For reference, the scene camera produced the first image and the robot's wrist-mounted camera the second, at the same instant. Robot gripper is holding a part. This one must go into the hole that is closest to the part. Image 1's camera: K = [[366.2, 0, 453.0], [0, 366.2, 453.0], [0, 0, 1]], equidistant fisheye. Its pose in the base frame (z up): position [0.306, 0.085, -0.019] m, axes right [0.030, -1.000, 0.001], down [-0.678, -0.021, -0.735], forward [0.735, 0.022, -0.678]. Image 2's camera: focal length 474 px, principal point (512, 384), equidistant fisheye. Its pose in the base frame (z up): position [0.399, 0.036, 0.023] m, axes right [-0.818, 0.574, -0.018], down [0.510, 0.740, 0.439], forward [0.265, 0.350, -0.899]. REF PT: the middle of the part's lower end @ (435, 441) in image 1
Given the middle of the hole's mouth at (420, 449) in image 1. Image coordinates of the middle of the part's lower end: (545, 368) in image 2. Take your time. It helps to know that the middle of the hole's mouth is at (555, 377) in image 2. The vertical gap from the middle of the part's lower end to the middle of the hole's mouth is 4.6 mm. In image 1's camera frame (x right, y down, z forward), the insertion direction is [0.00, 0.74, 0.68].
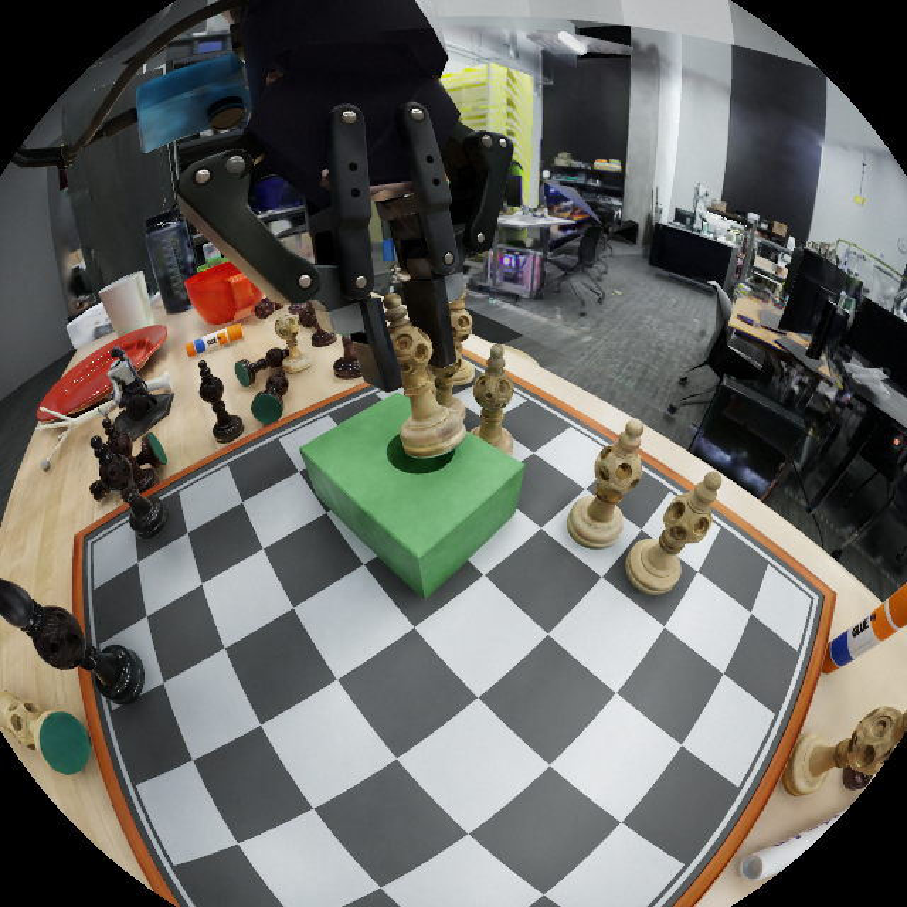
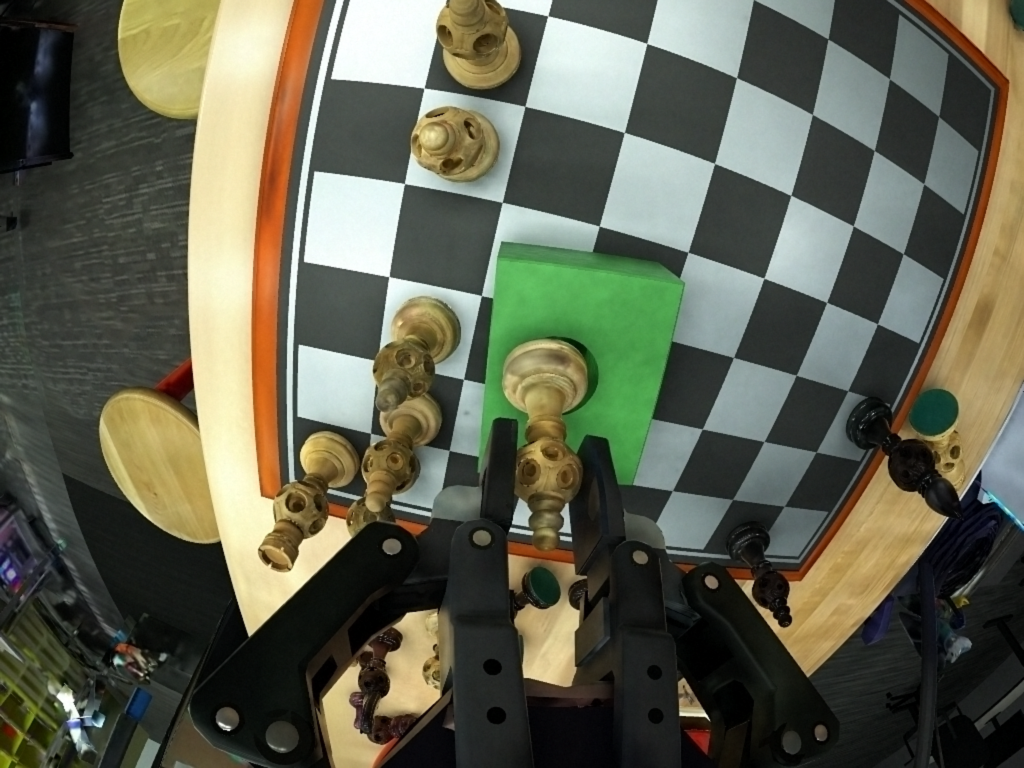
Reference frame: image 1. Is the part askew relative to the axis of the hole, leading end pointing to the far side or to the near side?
Near side
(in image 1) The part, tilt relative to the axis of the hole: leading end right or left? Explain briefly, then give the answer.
Leading end at (435, 441)
50 mm back along its center line: (400, 335)
If it were straight, that would be at (431, 339)
The difference has a component of 31.1 px left
At about 2.61 px/mm, that's 31.1 / 2.61 = 11.9 mm
Its rear end leans asin(11.9 / 50) = 14° that way, so its leading end points right
So: Right
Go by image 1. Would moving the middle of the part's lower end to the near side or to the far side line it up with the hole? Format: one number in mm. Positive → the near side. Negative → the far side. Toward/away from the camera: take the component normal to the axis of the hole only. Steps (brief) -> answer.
Image 1: leading end at (435, 441), hole at (420, 449)
Image 2: leading end at (545, 368), hole at (555, 377)
Let g be the gap along the axis, d the offset away from image 1's camera, and s the offset to the right in image 1
s ≈ 7.0 mm
In image 1 it looks 2.7 mm out along the axis: 0.75 g + 0.67 d - 0.02 s = 2.7
In image 2 it looks -2.9 mm across the axis (right is positive): -0.85 d - 0.53 s = -2.9
Solving: g = 4.6 mm, d = -1.0 mm
So: -1.0
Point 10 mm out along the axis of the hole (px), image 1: (419, 432)
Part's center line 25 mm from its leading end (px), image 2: (546, 424)
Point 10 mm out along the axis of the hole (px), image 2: (556, 390)
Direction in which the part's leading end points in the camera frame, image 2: [0.03, -0.71, 0.70]
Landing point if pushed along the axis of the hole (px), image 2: (544, 362)
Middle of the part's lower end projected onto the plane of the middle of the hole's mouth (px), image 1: (435, 449)
